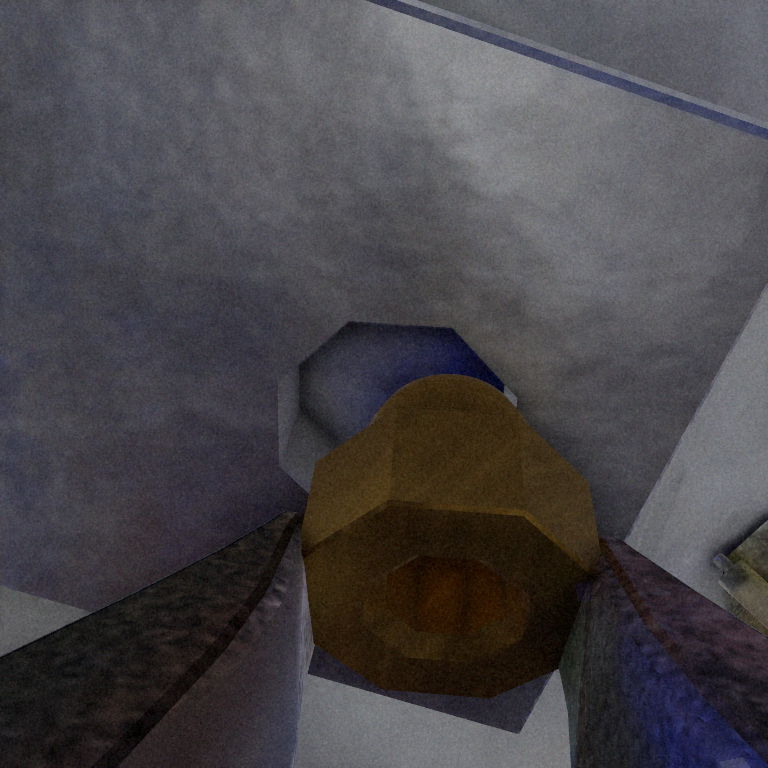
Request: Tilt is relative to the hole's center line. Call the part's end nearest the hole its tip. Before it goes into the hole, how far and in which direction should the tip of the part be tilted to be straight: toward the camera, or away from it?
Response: 11.3° away from the camera
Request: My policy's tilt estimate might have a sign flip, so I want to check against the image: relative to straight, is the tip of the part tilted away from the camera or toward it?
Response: The tip is tilted toward the camera.
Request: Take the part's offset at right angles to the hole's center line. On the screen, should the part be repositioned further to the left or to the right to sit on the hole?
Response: It should be repositioned further to the left.
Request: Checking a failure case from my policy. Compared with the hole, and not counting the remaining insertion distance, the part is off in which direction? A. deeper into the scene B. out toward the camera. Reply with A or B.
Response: B
